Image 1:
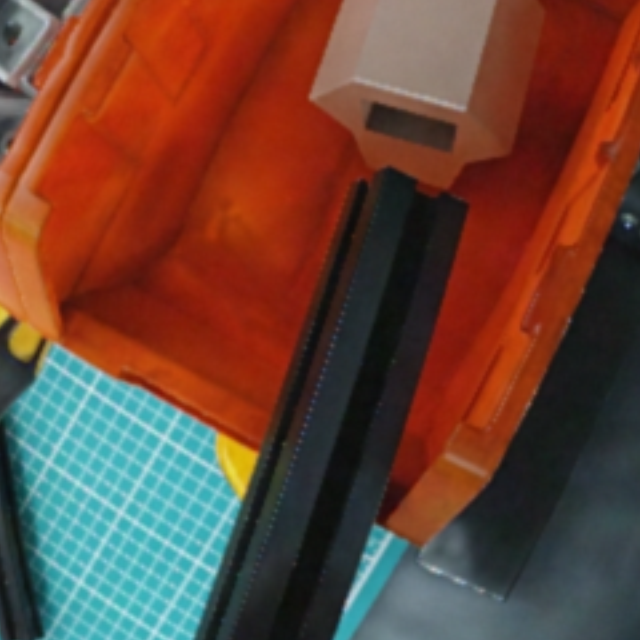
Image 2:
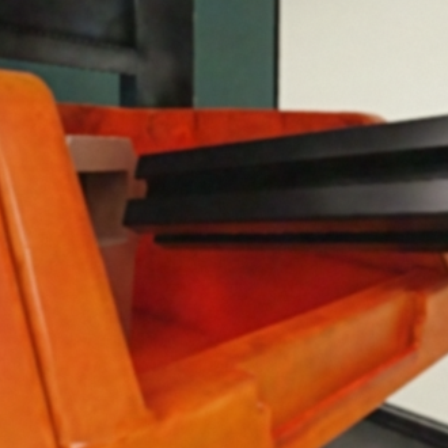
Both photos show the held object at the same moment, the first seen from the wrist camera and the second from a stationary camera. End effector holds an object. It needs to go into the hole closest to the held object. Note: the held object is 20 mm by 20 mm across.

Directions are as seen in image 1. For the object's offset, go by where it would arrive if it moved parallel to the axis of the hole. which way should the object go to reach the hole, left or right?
left
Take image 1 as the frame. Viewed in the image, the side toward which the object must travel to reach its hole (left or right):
Left
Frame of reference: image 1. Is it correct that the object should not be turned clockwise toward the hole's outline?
Yes
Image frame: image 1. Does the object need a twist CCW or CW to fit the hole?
It needs a 27° twist CCW.
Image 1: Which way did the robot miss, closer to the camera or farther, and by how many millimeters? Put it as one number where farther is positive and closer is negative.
-2.5 mm
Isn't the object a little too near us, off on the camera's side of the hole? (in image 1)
Yes
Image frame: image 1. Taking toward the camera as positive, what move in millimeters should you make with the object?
-2.5 mm
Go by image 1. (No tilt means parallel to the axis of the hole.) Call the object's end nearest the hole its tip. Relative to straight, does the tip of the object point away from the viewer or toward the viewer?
away
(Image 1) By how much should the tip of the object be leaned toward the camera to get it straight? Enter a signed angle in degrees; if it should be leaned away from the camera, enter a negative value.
6°
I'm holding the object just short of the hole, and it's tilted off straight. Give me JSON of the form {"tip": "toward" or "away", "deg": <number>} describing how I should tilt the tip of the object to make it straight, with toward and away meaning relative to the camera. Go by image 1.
{"tip": "toward", "deg": 6}
